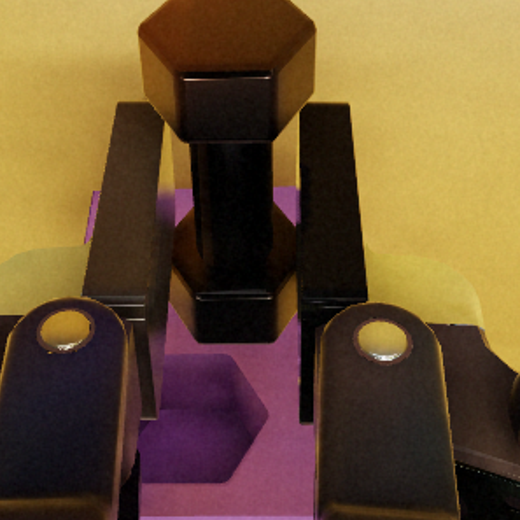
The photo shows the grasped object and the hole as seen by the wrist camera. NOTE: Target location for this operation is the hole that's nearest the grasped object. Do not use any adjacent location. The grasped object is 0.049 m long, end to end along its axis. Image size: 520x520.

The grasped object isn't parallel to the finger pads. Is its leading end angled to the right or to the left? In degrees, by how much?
1° right
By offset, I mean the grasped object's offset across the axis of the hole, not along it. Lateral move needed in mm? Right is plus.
-10 mm
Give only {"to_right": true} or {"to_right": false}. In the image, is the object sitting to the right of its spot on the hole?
{"to_right": true}
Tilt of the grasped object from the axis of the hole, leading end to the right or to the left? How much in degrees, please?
1° left
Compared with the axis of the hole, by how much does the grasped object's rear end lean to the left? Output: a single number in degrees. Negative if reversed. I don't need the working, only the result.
-1
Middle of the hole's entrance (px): (186, 415)
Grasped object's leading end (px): (236, 298)
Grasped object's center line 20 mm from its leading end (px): (233, 200)
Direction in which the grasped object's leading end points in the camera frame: [0.04, 0.78, 0.62]
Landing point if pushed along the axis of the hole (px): (244, 412)
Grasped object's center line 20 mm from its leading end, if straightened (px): (230, 200)
